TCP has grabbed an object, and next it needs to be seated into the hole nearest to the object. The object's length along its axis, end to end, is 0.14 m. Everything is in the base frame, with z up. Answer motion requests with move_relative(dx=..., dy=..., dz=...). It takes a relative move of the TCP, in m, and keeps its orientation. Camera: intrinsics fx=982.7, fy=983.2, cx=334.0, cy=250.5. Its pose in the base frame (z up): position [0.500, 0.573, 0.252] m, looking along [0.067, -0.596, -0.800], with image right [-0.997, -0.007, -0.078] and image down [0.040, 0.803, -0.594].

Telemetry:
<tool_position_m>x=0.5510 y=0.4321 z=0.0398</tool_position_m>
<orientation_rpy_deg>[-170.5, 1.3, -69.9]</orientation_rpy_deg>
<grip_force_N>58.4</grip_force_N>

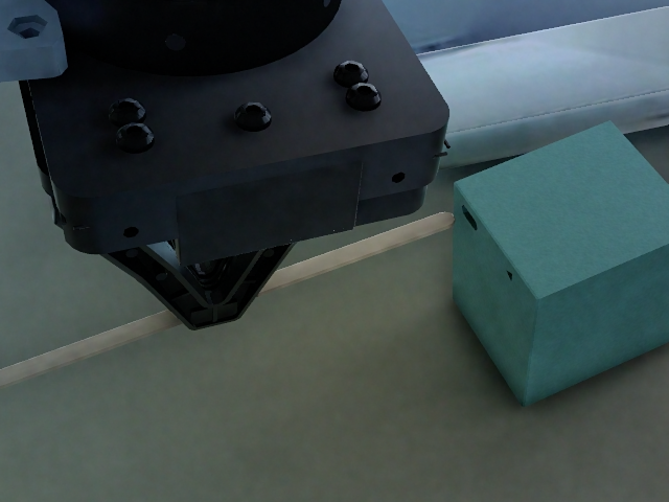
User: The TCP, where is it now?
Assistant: x=0.5510 y=0.4321 z=0.0398
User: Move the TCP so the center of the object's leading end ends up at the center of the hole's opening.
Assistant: move_relative(dx=-0.0036, dy=0.0039, dz=0.0043)
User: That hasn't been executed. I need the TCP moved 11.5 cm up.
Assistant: move_relative(dx=0.0000, dy=0.0000, dz=0.1150)
